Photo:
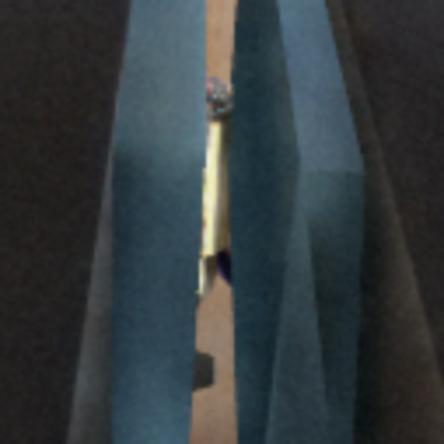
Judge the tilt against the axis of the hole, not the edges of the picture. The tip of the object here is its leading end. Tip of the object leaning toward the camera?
No
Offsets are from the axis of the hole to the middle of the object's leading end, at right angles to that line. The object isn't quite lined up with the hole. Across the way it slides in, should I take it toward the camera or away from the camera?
toward
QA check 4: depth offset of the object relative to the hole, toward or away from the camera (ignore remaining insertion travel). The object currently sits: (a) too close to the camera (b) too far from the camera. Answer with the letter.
b
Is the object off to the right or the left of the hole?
It's off to the right.
